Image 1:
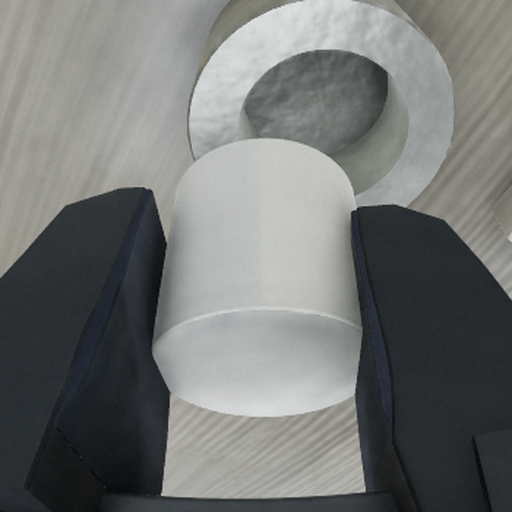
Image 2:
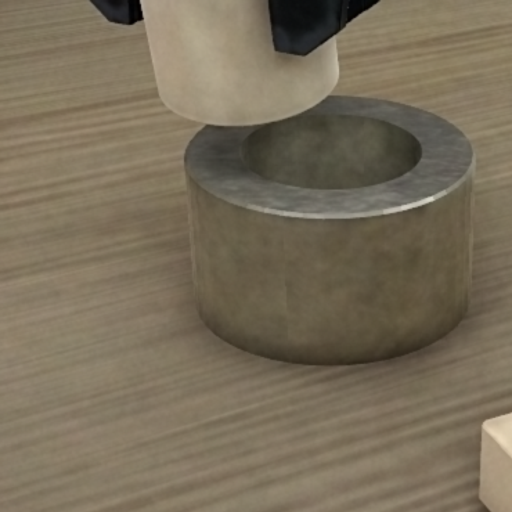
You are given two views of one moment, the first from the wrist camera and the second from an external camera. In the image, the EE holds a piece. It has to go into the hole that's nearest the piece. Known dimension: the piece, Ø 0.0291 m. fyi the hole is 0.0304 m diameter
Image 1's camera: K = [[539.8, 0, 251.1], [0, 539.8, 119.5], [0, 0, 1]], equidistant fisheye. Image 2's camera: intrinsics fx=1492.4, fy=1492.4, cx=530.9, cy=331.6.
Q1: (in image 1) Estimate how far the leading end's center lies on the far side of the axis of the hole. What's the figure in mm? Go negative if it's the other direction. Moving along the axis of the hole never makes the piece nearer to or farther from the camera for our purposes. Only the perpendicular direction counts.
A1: +6.2
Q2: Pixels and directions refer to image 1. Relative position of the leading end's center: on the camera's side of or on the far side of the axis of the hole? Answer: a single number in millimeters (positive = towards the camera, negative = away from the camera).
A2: -6.2
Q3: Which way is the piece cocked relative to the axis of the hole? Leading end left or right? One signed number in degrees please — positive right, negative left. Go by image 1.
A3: +1
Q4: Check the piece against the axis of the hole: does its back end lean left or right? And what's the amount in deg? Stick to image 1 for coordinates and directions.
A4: left, 1 degree
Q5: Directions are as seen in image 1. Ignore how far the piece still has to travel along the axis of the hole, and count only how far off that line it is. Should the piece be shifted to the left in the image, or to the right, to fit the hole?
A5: It should be shifted to the right.
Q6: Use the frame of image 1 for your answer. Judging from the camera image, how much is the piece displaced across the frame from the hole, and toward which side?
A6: 11.4 mm toward the left
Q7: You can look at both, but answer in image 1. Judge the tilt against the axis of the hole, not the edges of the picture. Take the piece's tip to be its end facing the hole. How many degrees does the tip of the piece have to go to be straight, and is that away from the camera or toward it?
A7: 9°, away from the camera
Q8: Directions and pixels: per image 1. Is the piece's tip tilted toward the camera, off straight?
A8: Yes.
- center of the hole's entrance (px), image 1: (324, 131)
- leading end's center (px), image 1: (264, 208)
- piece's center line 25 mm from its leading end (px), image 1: (265, 342)
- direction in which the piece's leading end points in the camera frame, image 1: [0.01, -0.58, 0.81]
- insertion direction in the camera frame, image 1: [0.02, -0.45, 0.89]
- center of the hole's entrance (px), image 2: (331, 149)
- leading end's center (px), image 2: (249, 80)
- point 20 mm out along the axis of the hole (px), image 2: (329, 36)
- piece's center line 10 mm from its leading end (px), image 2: (240, 24)
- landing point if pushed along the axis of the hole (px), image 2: (253, 150)
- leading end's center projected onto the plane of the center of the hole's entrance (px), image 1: (264, 168)
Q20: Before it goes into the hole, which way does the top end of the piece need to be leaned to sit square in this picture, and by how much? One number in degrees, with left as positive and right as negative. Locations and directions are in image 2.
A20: -5°
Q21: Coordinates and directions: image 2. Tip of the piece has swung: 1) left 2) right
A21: 2
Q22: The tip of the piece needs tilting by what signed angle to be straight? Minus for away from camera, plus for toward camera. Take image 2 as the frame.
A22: +7°
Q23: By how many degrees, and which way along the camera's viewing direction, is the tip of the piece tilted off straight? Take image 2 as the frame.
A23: 7° away from the camera
